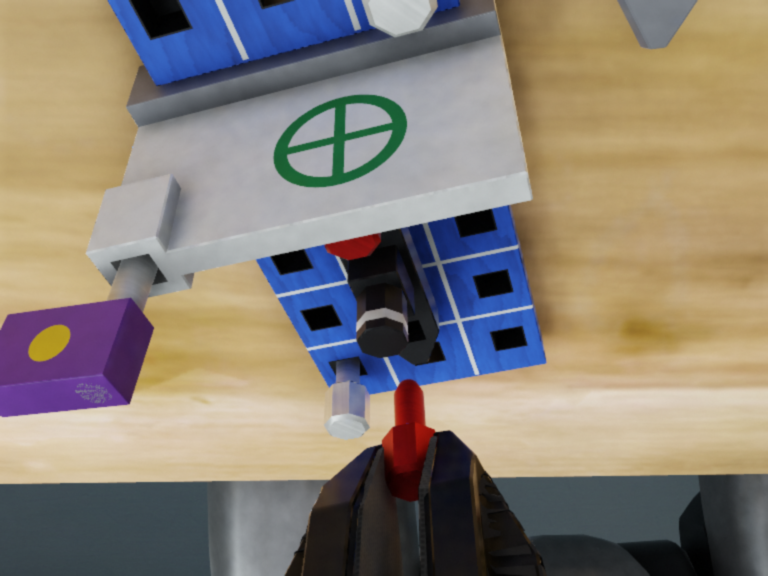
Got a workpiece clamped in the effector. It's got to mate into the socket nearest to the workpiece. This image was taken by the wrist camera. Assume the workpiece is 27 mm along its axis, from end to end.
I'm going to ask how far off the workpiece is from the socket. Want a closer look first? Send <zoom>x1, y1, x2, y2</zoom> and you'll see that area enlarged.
<zoom>190, 180, 530, 520</zoom>
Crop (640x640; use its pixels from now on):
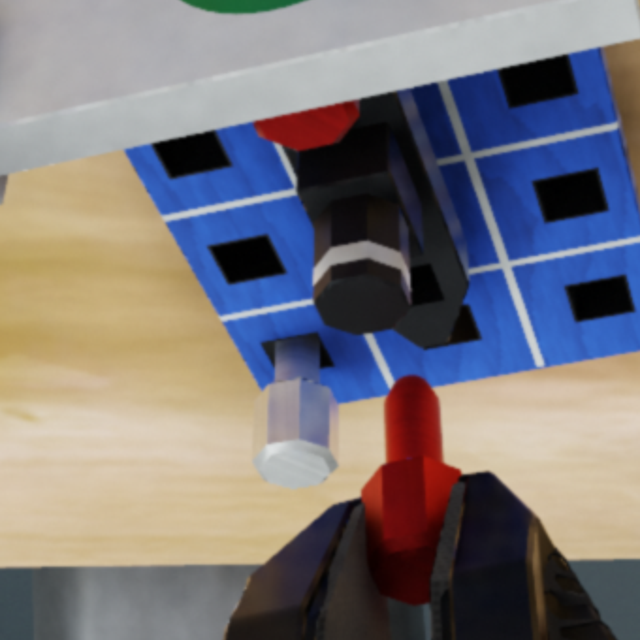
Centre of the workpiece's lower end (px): (410, 386)
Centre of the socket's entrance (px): (408, 287)
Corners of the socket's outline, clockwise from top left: (371, 274), (430, 263), (445, 300), (387, 311)
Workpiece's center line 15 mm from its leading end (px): (415, 486)
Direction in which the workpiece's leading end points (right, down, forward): [-0.01, -0.63, 0.78]
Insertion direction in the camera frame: [-0.01, -0.74, 0.67]
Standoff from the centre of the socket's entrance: 21.2 mm
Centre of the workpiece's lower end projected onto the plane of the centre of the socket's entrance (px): (405, 246)
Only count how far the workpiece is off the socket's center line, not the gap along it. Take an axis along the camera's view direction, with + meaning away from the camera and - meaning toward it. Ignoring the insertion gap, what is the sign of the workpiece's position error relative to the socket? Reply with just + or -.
-
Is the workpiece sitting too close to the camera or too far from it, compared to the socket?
Too close
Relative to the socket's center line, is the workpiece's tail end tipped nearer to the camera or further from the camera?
Nearer
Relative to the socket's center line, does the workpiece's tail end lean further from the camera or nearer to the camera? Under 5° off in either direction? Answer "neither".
Nearer
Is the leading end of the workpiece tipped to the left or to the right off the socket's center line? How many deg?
0°
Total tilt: 9°
